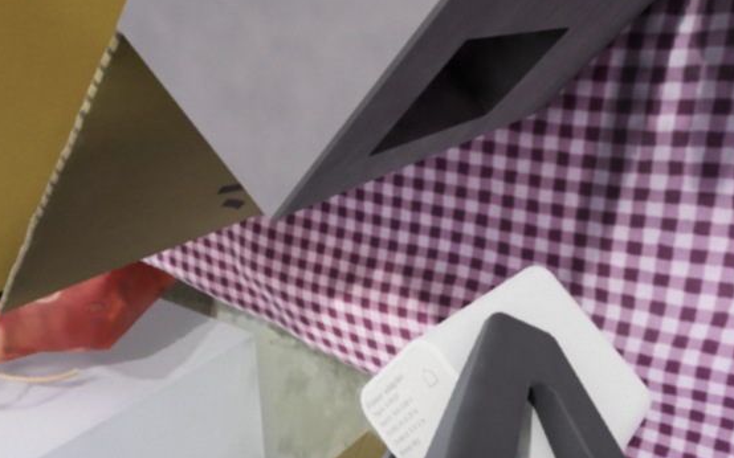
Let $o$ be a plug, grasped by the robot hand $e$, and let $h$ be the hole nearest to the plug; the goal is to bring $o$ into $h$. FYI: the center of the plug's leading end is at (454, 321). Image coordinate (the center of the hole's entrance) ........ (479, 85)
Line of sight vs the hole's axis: 76.5°
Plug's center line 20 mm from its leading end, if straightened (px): (515, 397)
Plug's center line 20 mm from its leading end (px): (515, 399)
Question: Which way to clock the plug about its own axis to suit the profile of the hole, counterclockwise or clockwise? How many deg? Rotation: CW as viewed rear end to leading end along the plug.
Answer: 1.2° clockwise
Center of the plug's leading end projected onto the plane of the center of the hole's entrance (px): (361, 206)
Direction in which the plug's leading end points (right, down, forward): [-0.62, -0.76, 0.20]
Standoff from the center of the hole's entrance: 0.031 m
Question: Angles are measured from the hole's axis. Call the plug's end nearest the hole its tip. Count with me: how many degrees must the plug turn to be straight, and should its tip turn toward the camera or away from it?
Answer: 6.8 degrees, toward the camera.
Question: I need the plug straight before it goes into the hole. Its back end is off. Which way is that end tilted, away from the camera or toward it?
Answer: Toward the camera.
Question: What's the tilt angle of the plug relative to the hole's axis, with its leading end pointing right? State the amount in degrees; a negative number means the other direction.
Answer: 0.1
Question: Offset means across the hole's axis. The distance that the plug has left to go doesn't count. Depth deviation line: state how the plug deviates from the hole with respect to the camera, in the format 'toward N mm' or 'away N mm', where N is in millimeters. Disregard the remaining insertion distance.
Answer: away 16 mm
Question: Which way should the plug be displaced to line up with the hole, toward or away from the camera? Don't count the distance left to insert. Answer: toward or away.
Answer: toward
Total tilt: 6.8°
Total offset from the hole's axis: 0.037 m
